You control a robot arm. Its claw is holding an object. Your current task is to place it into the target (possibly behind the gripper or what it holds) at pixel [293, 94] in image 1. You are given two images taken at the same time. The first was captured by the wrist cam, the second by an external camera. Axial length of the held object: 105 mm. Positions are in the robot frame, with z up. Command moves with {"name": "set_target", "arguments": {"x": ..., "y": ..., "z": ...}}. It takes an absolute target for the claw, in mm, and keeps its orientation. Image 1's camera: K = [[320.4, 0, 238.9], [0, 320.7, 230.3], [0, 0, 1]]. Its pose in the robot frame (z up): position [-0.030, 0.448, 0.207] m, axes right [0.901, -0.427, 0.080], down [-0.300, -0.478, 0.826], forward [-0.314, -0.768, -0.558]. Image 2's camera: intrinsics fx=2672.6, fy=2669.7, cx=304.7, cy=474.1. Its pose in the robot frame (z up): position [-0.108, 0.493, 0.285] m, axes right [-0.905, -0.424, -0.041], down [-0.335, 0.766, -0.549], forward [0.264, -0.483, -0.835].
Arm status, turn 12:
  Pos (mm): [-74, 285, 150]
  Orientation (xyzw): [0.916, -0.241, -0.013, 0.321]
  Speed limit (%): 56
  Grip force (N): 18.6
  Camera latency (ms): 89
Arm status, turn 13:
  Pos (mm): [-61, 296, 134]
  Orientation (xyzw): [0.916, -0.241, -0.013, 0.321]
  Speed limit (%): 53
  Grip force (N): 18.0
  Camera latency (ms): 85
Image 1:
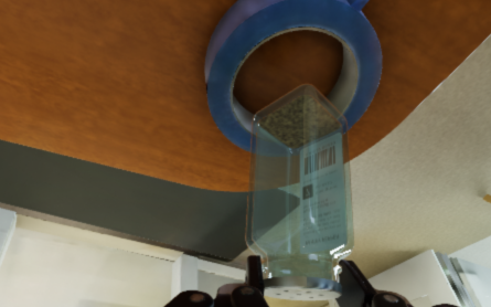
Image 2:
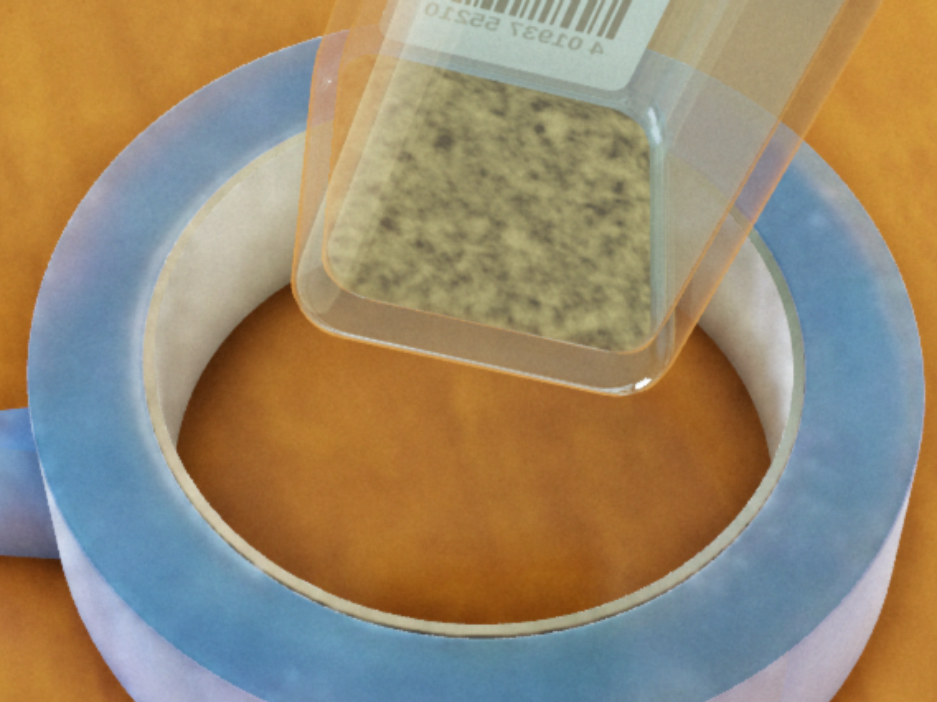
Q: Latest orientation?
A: [0.916, -0.241, -0.013, 0.321]
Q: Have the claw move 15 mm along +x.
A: {"name": "set_target", "arguments": {"x": -46, "y": 296, "z": 134}}
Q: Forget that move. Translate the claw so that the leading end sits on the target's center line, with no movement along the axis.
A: {"name": "set_target", "arguments": {"x": -61, "y": 297, "z": 134}}
